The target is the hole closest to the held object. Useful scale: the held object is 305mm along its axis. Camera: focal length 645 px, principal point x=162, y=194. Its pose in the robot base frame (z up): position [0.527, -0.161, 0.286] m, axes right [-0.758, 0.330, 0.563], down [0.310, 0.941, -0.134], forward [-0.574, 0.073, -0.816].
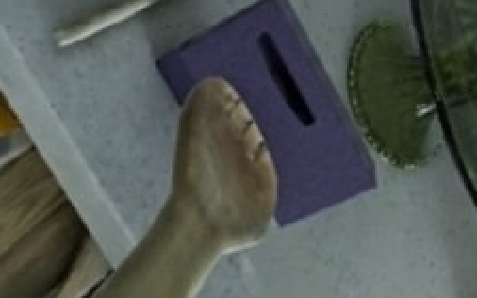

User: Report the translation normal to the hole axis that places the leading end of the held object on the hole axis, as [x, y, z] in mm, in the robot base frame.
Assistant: [-6.5, -4.6, 12.0]
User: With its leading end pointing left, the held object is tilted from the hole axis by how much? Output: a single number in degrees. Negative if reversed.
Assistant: -1
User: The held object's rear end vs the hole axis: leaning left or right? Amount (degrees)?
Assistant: Left, 1°
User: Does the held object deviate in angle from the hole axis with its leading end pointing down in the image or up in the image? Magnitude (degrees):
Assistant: Down, 1°
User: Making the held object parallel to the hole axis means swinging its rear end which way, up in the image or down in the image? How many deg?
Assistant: Down, 1°
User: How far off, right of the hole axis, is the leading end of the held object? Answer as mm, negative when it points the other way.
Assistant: -10.5
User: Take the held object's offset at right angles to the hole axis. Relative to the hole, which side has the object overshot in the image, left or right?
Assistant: Left
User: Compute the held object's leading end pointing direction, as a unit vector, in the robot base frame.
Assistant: [-0.84, -0.18, -0.52]
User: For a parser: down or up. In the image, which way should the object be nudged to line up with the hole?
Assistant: up
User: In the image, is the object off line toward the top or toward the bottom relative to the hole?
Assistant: Toward the bottom
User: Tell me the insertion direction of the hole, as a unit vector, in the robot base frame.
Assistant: [-0.83, -0.20, -0.53]
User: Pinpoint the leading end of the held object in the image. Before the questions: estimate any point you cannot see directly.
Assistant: x=249, y=119
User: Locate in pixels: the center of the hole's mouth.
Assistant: x=284, y=81
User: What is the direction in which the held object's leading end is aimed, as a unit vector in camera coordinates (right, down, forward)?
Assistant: [0.29, -0.36, 0.89]
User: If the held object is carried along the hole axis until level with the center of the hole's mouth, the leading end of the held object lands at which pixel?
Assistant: x=259, y=101
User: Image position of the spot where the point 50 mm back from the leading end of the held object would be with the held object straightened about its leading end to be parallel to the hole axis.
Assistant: x=229, y=159
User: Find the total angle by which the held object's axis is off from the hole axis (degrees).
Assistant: 2°
